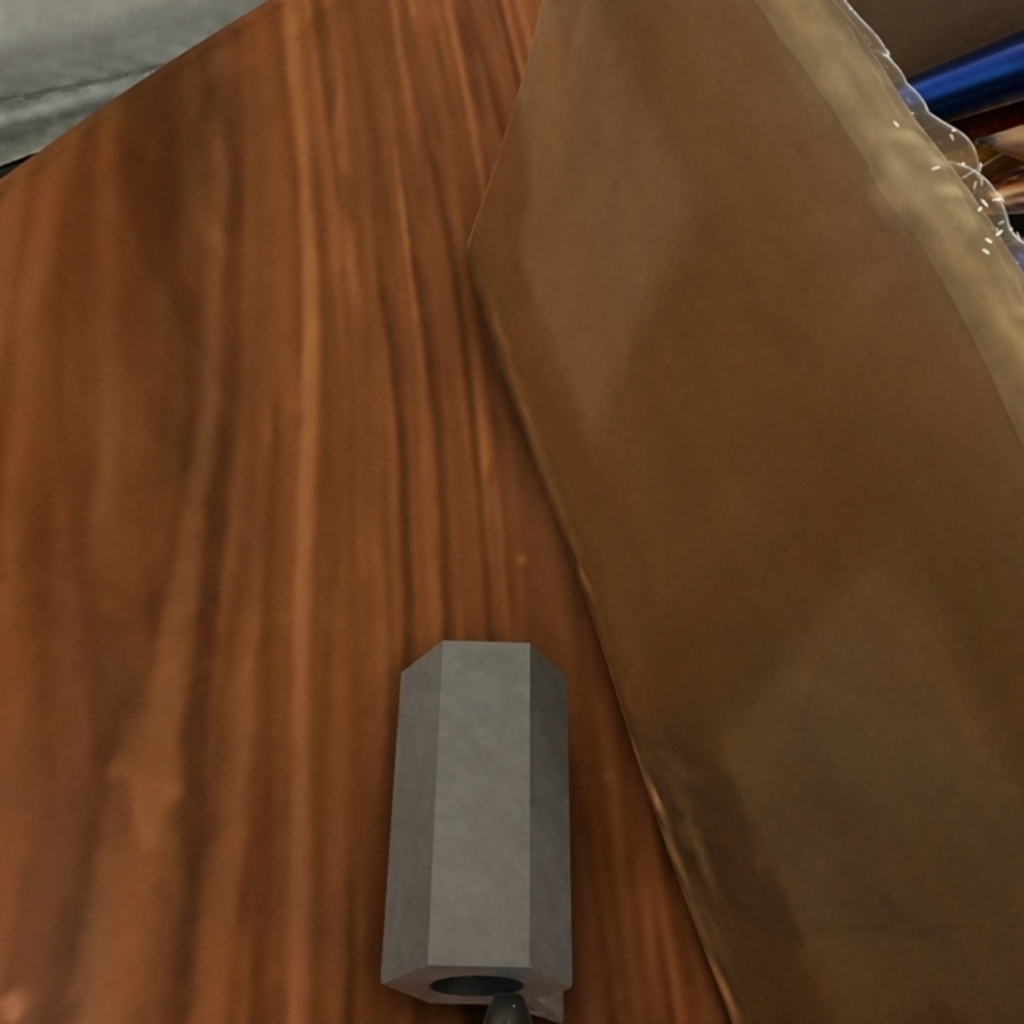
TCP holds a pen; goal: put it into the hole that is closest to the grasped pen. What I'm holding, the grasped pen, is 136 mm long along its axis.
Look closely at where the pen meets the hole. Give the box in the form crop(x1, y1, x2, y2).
crop(390, 714, 700, 1024)
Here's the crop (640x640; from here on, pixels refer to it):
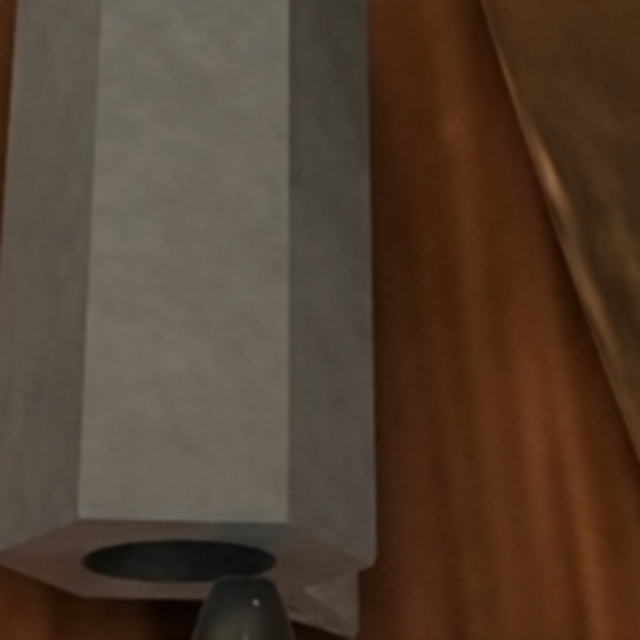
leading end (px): (244, 576)
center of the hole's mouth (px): (178, 562)
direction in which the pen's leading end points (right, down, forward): [0.01, -0.94, 0.35]
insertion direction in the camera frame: [0.01, -0.83, 0.56]
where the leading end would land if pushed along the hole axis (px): (244, 556)

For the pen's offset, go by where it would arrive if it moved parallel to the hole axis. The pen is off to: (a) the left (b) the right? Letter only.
b

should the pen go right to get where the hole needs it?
no

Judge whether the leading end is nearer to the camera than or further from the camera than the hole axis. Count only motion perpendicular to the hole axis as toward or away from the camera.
nearer

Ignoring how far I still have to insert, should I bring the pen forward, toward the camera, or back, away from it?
I should bring it back.

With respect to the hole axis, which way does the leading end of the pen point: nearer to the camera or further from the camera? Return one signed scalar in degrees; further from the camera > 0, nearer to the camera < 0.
-14
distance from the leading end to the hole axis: 4.3 mm
